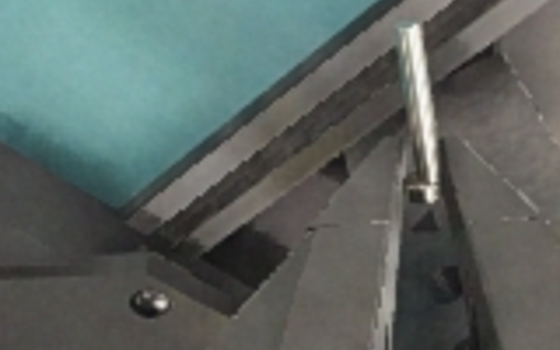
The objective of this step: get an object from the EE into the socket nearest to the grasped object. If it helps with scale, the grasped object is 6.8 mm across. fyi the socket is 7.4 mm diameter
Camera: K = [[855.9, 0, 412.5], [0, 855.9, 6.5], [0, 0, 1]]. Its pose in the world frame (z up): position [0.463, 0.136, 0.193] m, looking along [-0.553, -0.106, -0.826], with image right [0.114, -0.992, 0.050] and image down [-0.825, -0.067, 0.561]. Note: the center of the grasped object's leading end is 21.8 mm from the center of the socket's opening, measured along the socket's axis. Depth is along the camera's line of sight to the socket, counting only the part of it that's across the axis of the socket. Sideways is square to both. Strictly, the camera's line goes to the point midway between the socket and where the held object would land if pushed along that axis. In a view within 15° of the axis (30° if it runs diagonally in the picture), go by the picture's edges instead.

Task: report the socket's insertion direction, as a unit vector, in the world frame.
[-0.88, -0.47, 0.00]
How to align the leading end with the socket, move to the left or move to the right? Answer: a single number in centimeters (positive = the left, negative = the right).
0.4
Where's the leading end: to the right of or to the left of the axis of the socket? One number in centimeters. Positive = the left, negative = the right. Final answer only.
-0.4
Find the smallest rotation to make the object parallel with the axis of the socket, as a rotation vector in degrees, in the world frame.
[10, -18, 13]
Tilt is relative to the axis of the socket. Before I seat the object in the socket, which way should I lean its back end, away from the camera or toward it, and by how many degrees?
Toward the camera, by 15.3 degrees.
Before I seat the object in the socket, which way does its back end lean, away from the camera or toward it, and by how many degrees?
Away from the camera, by 15.3 degrees.
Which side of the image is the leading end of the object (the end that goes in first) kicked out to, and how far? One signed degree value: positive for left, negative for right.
19.0°
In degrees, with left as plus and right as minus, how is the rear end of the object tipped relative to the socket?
-19.0°
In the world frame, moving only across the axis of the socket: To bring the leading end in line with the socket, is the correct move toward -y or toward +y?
+y
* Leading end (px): (425, 194)
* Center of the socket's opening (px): (447, 285)
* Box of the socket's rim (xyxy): [427, 266, 467, 304]
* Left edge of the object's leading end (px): (404, 199)
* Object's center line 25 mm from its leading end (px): (402, 44)
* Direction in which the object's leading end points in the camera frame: [0.14, 0.96, 0.25]
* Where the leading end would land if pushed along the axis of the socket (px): (470, 275)
